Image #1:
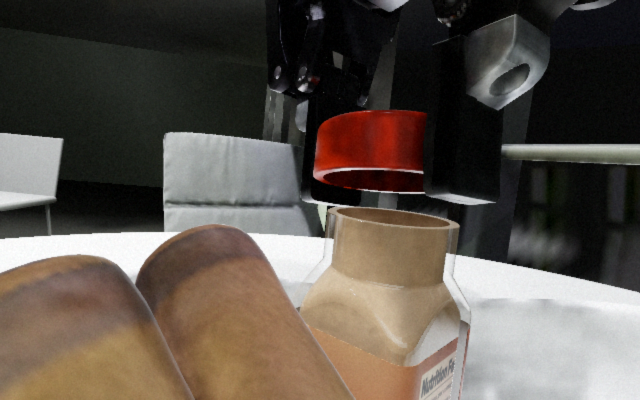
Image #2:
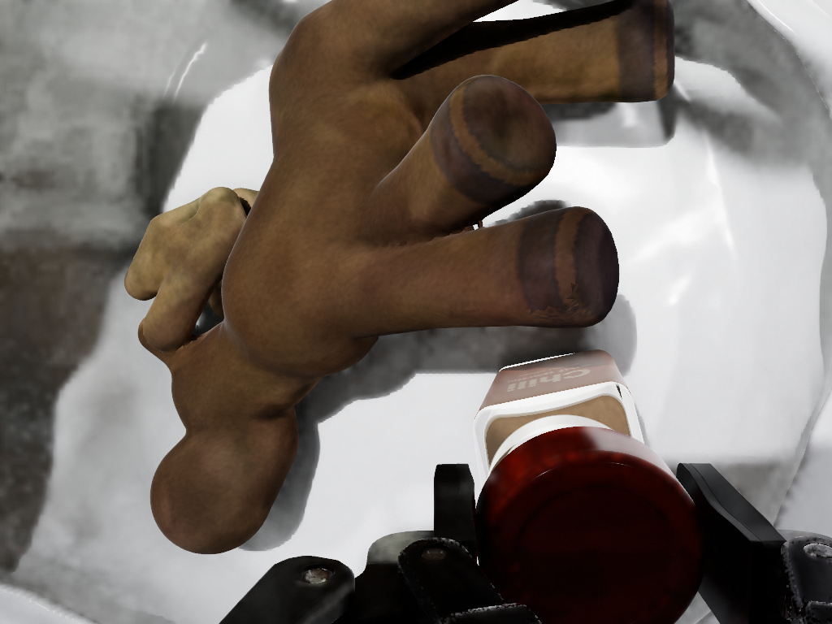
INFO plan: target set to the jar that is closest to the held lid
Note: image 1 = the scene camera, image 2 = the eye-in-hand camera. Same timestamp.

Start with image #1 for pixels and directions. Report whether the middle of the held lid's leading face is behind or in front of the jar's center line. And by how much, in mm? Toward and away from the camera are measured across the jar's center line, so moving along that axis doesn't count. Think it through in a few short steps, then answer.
Image #1: leading end at (387, 182), jar at (391, 215)
Image #2: leading end at (578, 523), jar at (566, 511)
Let g be the gap along the axis, d the offset away from image #1's camera, and s the offset to the right in image #1
s ≈ -2.3 mm
In image #1 it looks 9.6 mm out along the axis: 0.99 g + 0.13 d = 9.6
In image #2 it looks 2.4 mm across the axis (right is positive): 0.68 d - 0.74 s = 2.4
Solving: g = 9.6 mm, d = 1.0 mm
So: 1.0 mm behind
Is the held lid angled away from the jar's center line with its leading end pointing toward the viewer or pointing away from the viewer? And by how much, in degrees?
12° toward
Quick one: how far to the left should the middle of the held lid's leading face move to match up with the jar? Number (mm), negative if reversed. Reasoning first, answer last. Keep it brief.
Leading end at (387, 182), jar at (391, 215)
Gap along the axis ≈ 9.6 mm
Pushed straight on, it lands at (383, 214)
Its miss has a component of 7.9 px to the left
Scale that way ≈ 3.42 px/mm
Offset = 7.9 / 3.42 = 2.3 mm
So: -2.3
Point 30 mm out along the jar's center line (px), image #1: (403, 112)
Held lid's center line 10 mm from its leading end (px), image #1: (389, 149)
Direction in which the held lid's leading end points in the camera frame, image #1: [-0.09, 0.99, -0.11]
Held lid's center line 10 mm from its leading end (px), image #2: (588, 547)
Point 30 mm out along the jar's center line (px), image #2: (567, 566)
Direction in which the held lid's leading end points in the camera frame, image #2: [0.02, -0.19, 0.98]
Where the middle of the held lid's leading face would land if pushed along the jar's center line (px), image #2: (577, 508)
